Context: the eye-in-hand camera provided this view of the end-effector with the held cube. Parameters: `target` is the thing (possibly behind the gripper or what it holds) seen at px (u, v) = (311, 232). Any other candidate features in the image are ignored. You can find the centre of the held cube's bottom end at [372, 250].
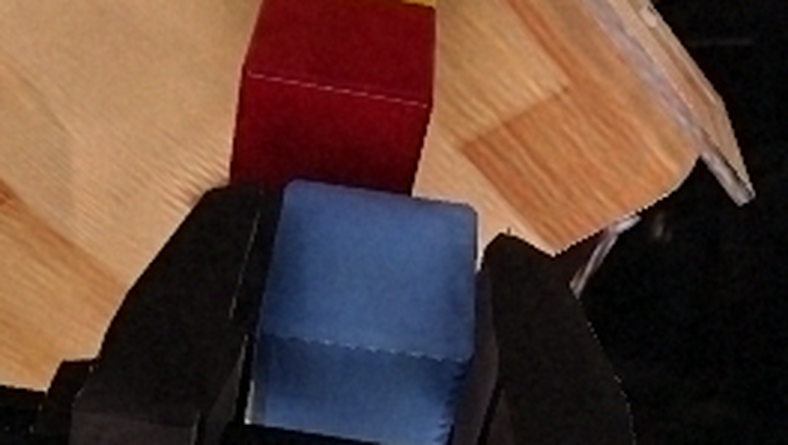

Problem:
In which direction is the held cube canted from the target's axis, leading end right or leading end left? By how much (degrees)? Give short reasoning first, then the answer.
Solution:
Leading end at [372, 250]
20 mm back along its center line: [360, 354]
If it were straight, that would be at [363, 342]
The difference has a component of 1.9 px left
At about 6.73 px/mm, that's 1.9 / 6.73 = 0.3 mm
Its rear end leans asin(0.3 / 20) = 1° that way, so its leading end points right
Answer: 1 degree right

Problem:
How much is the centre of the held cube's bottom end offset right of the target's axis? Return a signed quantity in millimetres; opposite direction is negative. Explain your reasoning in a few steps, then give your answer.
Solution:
Leading end at [372, 250], target at [311, 232]
Gap along the axis ≈ 3.9 mm
Pushed straight on, it lands at [373, 234]
Its miss has a component of 61.9 px right
Scale that way ≈ 6.03 px/mm
Offset = 61.9 / 6.03 = 10.3 mm
Answer: +10.3

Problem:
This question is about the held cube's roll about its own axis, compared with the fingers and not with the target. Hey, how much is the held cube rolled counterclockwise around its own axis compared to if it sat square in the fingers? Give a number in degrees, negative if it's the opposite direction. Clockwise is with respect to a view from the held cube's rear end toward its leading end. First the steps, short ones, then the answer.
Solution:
Across its leading end, its midline runs from [282, 237] to [461, 263]
Square in the fingers, that would run from [282, 235] to [461, 265]
So it's rolled about 2° counterclockwise
Answer: +2

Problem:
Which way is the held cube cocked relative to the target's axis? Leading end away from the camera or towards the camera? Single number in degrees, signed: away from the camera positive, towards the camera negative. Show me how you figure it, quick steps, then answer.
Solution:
If it were straight, the held cube would be seen about 43° from end-on
It's seen about 50° from end-on
Its rear end leans 50 - 43 = 7° away from the camera, so its leading end points towards the camera
Answer: -7

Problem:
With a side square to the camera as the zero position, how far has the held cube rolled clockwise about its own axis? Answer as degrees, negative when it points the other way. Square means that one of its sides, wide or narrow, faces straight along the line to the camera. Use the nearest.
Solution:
+2
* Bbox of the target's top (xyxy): [207, 66, 435, 367]
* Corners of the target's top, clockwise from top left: [240, 66], [435, 100], [370, 367], [207, 343]
